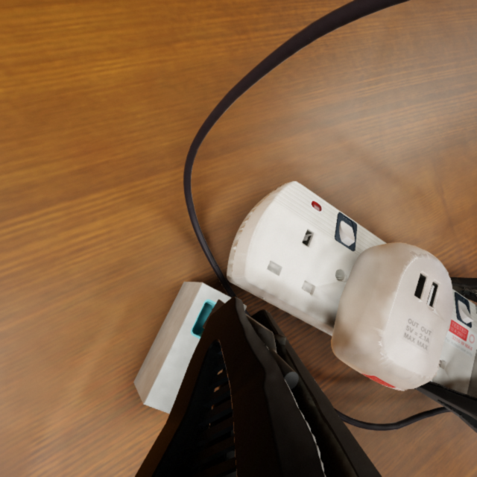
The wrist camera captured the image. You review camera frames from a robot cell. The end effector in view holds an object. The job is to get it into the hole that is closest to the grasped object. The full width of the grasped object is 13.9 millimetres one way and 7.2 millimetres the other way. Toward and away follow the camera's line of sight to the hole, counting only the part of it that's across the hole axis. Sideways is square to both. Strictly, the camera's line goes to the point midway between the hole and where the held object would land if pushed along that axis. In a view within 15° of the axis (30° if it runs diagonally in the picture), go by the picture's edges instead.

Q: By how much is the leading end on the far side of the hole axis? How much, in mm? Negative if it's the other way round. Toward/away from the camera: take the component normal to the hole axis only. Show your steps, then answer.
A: Leading end at (215, 315), hole at (206, 319)
Gap along the axis ≈ 18.2 mm
Pushed straight in, it lands at (200, 310)
Its miss has a component of 8.7 px towards the camera
Scale that way ≈ 2.19 px/mm
Offset = 8.7 / 2.19 = 4.0 mm
Final answer: -4.0
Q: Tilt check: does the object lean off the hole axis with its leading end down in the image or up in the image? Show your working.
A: Leading end at (215, 315)
50 mm back along its center line: (287, 378)
If it were straight, that would be at (283, 335)
The difference has a component of 39.7 px down in the image
At about 4.19 px/mm, that's 39.7 / 4.19 = 9.5 mm
Its tail end leans asin(9.5 / 50) = 11° that way, so its leading end points up in the image
Final answer: up
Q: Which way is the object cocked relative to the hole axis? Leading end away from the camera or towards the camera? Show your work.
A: Leading end at (215, 315)
50 mm back along its center line: (287, 378)
If it were straight, that would be at (283, 335)
The difference has a component of 17.5 px away from the camera
At about 3.43 px/mm, that's 17.5 / 3.43 = 5.1 mm
Its tail end leans asin(5.1 / 50) = 6° that way, so its leading end points towards the camera
Final answer: towards
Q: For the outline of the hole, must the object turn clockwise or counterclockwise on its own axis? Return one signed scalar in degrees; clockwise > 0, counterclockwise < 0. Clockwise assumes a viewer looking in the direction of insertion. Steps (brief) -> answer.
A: Across its leading end, its midline runs from (206, 329) to (223, 301)
Matched to the hole, that would run from (207, 329) to (222, 301)
So it's rolled about 2° clockwise
Final answer: -2
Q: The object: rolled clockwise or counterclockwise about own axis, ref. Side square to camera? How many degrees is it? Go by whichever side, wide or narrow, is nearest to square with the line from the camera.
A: counterclockwise, 11°
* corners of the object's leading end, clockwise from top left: (218, 298), (227, 303), (211, 331), (202, 326)
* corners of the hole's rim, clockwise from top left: (206, 300), (222, 307), (207, 340), (190, 332)
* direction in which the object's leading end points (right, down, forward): [-0.43, -0.11, 0.90]
